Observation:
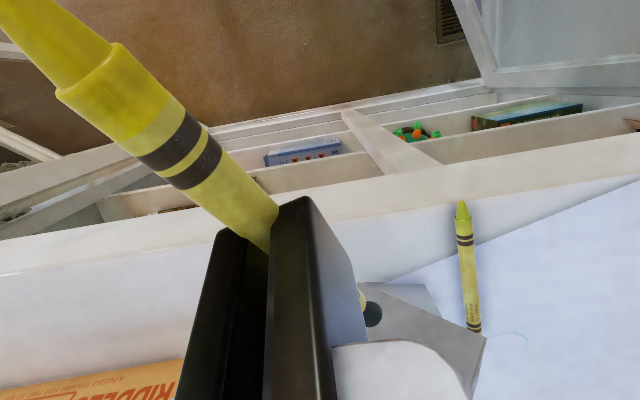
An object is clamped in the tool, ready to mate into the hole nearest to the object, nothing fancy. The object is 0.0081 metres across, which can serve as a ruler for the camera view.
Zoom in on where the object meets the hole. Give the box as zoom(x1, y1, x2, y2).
zoom(310, 270, 420, 380)
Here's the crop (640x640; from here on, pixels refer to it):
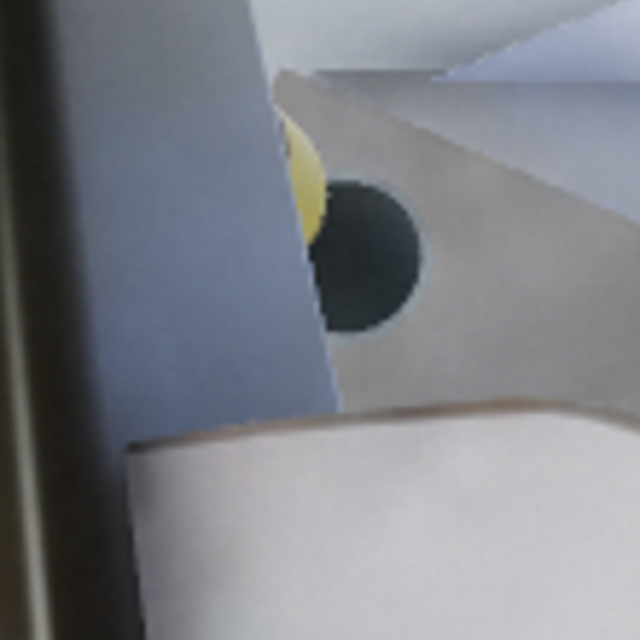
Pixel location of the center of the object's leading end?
[254, 196]
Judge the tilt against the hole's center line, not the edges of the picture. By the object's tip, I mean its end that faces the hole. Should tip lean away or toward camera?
toward
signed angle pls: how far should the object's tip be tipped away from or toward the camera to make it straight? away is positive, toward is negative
-8°
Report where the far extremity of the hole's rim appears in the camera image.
[313, 187]
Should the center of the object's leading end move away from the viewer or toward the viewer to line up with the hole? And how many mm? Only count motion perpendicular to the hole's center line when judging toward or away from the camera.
away, 3.0 mm
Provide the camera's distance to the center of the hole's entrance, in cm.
11.1 cm
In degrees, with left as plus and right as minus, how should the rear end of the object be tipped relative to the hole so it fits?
-10°
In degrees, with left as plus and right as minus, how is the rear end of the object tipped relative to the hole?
+10°
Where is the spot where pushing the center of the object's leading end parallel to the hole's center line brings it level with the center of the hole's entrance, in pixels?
[308, 323]
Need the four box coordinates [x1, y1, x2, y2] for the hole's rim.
[264, 181, 422, 334]
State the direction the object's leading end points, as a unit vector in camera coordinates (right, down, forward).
[0.40, 0.53, 0.75]
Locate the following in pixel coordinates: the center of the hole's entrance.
[342, 255]
